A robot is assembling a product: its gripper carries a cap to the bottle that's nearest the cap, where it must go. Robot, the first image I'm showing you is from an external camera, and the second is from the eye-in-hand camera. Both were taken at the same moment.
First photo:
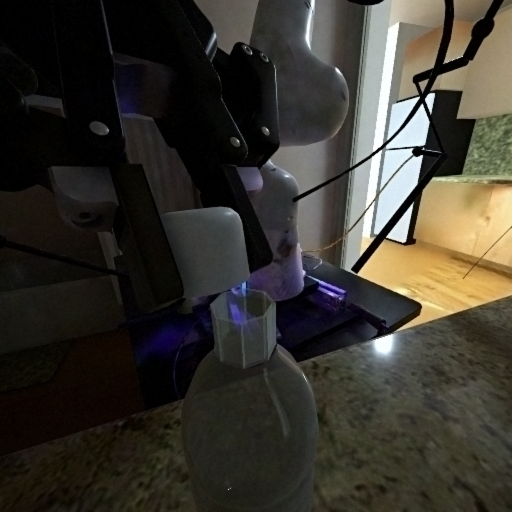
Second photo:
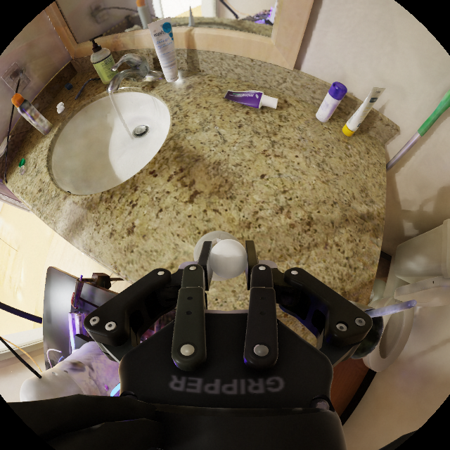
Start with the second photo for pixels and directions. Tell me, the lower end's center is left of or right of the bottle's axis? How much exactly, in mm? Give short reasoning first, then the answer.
Lower end at (228, 256), bottle at (217, 251)
Gap along the axis ≈ 10.5 mm
Pushed straight on, it lands at (228, 257)
Its miss has a component of 11.6 px right
Scale that way ≈ 1.16 px/mm
Offset = 11.6 / 1.16 = 10.0 mm
Answer: Right, 10.0 mm
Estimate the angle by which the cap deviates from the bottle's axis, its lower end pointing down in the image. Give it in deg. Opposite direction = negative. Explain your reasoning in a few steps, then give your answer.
Lower end at (228, 256)
20 mm back along its center line: (228, 260)
If it were straight, that would be at (229, 255)
The difference has a component of 4.9 px down in the image
At about 1.41 px/mm, that's 4.9 / 1.41 = 3.5 mm
Its top leans asin(3.5 / 20) = 10° that way, so its lower end points up in the image
Answer: -10
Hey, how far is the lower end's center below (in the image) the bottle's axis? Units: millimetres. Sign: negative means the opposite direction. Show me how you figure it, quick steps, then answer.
Lower end at (228, 256), bottle at (217, 251)
Gap along the axis ≈ 10.5 mm
Pushed straight on, it lands at (228, 257)
Its miss has a component of 6.3 px down in the image
Scale that way ≈ 1.15 px/mm
Offset = 6.3 / 1.15 = 5.5 mm
Answer: 5.5
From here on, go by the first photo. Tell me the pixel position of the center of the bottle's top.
(242, 303)
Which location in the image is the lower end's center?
(206, 281)
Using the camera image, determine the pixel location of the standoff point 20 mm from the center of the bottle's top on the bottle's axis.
(238, 250)
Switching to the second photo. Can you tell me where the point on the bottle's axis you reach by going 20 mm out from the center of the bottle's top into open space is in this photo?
(216, 248)
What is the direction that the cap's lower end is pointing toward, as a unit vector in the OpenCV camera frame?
[0.05, 0.04, 1.00]
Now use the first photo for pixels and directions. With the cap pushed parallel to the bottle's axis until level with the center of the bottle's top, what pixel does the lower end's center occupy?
(210, 308)
